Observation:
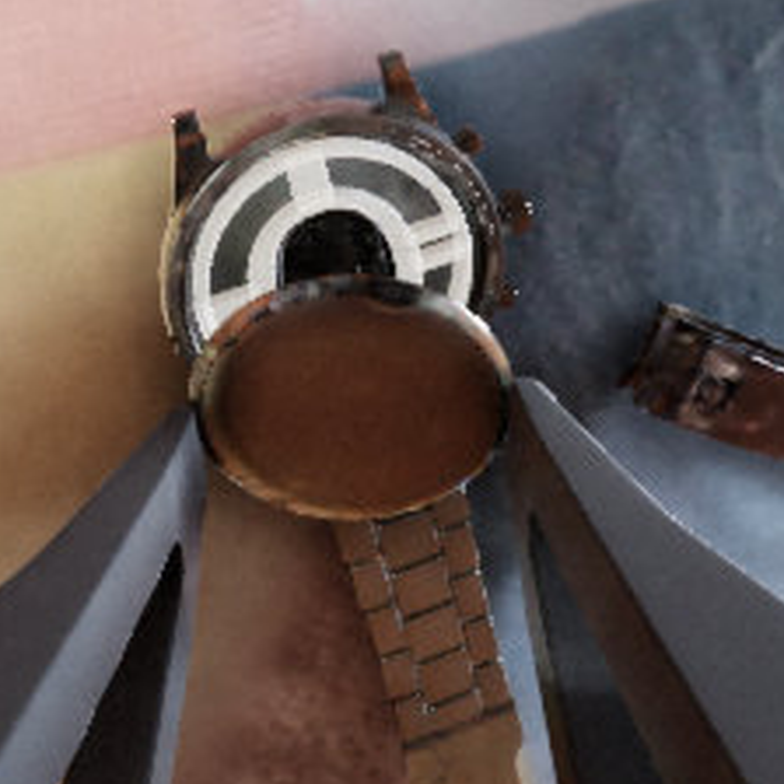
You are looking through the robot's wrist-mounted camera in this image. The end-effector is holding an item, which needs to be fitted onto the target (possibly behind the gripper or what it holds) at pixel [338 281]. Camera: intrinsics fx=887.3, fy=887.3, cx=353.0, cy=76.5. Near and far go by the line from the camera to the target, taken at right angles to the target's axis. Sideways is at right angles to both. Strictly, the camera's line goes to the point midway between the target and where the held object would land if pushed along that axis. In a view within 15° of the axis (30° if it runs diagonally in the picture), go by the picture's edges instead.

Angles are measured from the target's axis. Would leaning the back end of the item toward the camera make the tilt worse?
No
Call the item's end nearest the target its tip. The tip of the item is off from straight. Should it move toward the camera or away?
away
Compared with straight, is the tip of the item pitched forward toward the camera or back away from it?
The tip is pitched forward toward the camera.
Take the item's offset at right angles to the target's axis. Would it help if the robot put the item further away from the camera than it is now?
No
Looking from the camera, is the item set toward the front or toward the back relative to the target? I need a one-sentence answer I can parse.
It is set toward the back.
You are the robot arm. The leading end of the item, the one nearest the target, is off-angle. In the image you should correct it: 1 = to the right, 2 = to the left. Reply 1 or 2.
2
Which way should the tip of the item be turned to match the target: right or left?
Left
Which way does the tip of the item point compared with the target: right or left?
Right
